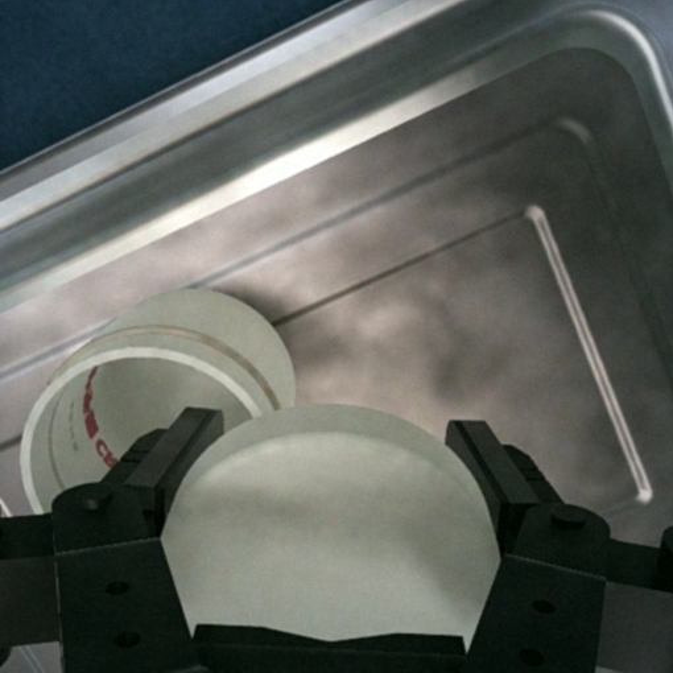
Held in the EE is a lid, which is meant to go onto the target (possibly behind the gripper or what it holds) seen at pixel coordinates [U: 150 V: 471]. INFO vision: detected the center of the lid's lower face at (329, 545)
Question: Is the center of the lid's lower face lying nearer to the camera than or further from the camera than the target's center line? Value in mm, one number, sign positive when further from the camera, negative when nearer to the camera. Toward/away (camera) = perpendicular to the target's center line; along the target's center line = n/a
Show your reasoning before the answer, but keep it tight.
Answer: Leading end at (329, 545), target at (150, 471)
Gap along the axis ≈ 9.6 mm
Pushed straight on, it lands at (330, 517)
Its miss has a component of 2.2 px further from the camera
Scale that way ≈ 5.15 px/mm
Offset = 2.2 / 5.15 = 0.4 mm
Answer: 0.4

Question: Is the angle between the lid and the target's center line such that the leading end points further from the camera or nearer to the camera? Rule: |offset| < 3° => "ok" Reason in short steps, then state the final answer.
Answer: Leading end at (329, 545)
10 mm back along its center line: (328, 587)
If it were straight, that would be at (329, 580)
The difference has a component of 6.5 px further from the camera
At about 5.78 px/mm, that's 6.5 / 5.78 = 1.1 mm
Its rear end leans asin(1.1 / 10) = 6° that way, so its leading end points nearer to the camera
Answer: Nearer

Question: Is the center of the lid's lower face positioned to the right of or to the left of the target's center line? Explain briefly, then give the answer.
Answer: Leading end at (329, 545), target at (150, 471)
Gap along the axis ≈ 9.6 mm
Pushed straight on, it lands at (330, 517)
Its miss has a component of 185.8 px to the right
Scale that way ≈ 5.71 px/mm
Offset = 185.8 / 5.71 = 32.5 mm
Answer: Right

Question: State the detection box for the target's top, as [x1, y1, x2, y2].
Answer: [19, 347, 279, 585]

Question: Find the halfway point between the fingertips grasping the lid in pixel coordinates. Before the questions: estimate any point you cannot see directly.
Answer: (333, 463)

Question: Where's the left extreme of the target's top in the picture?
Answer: (19, 439)

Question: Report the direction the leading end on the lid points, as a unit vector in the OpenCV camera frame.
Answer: [0.02, -0.38, 0.93]

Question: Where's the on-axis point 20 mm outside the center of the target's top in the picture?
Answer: (118, 530)

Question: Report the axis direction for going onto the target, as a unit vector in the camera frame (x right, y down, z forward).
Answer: [0.00, -0.27, 0.96]

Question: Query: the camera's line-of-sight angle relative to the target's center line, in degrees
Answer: 29°
